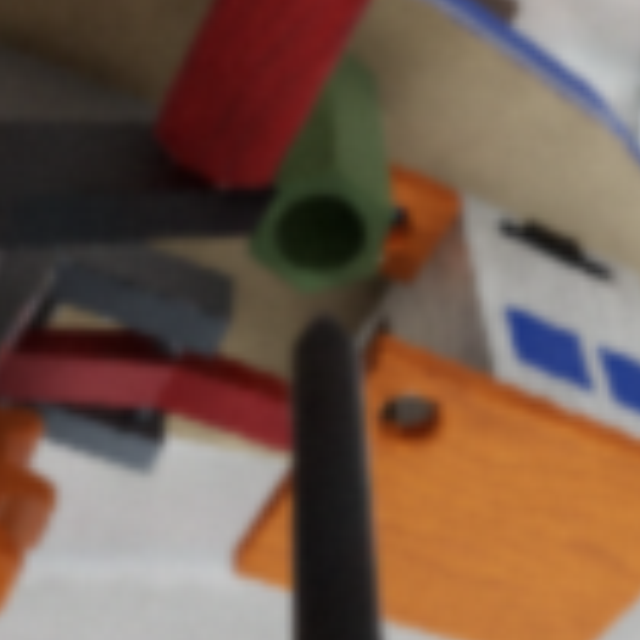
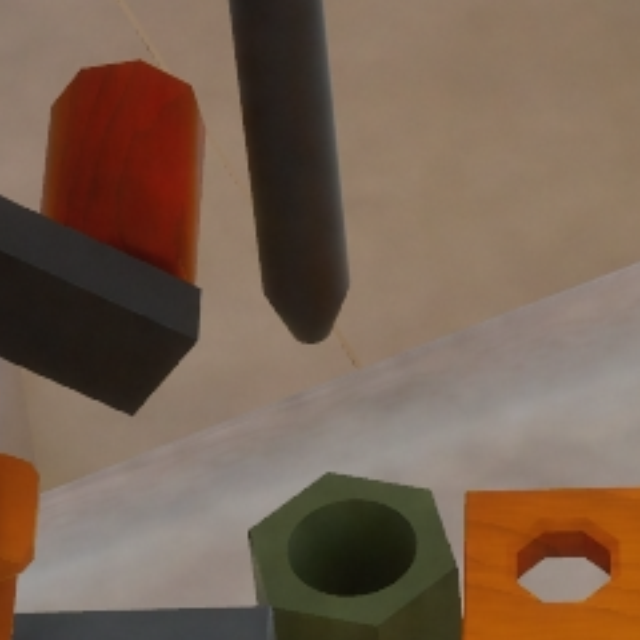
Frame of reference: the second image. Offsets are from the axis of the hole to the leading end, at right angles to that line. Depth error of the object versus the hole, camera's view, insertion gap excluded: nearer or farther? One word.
farther
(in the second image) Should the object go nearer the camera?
Yes
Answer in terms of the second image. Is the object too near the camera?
No
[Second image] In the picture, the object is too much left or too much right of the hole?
Too much left
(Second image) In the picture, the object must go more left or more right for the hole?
More right
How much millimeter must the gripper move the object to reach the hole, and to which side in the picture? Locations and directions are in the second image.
1.8 mm to the right
